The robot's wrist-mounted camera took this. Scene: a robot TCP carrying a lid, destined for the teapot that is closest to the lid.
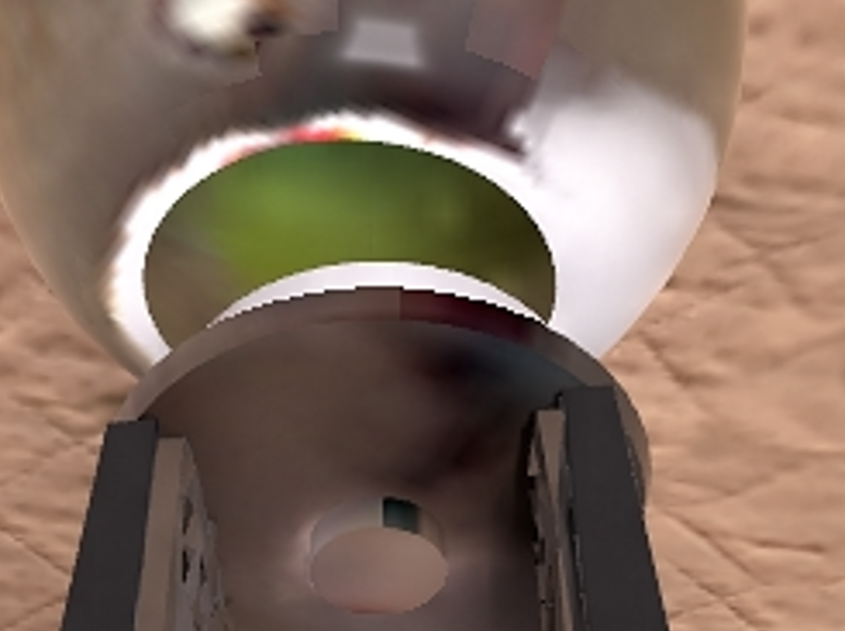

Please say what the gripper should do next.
Tilt the lid's tail end 4° farther from the camera, pivoting on its leading end. Shift the lid 2.8 mm left and 3.4 mm farther from the camera. Then slide it straight in.
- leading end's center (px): (377, 411)
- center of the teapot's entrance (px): (350, 291)
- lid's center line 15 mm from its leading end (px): (378, 547)
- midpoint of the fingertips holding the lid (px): (376, 521)
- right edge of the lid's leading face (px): (578, 413)
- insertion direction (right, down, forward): [0.00, -0.67, 0.75]
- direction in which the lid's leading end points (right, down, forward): [-0.02, -0.61, 0.79]
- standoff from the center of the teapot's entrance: 17.4 mm
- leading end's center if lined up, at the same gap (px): (344, 435)
